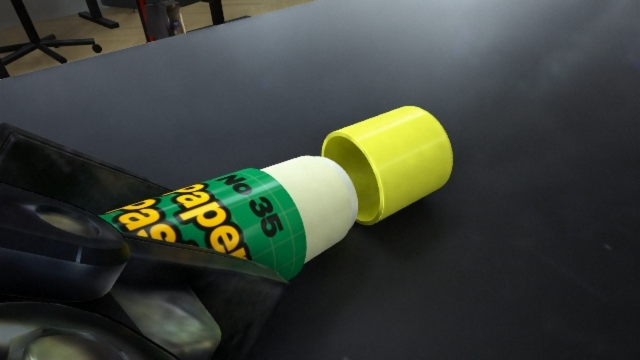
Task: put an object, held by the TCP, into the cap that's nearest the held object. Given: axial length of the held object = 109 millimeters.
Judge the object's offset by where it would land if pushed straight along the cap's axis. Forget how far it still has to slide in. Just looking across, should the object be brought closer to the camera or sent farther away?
closer
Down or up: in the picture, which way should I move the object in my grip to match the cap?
up
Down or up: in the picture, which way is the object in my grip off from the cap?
down
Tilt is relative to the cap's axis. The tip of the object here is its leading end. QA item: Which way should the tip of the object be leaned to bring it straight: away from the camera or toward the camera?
The tip should be leaned 20.1° toward the camera.
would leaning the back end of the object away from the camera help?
yes
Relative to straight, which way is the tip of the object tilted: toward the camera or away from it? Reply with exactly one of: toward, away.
away
